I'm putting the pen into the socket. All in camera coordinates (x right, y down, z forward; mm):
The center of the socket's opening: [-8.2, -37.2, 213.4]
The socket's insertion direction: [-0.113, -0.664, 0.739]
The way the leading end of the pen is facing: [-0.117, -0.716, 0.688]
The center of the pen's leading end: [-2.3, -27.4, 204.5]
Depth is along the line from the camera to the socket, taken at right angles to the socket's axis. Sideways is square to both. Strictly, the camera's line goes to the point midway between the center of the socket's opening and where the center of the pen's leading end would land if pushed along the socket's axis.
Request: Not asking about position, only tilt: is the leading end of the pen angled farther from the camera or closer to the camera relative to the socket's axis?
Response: closer

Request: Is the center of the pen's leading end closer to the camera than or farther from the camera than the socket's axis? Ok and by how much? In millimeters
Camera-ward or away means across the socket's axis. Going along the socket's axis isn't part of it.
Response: farther, 1.8 mm

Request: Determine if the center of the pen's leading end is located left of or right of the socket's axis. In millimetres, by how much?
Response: right, 4.2 mm
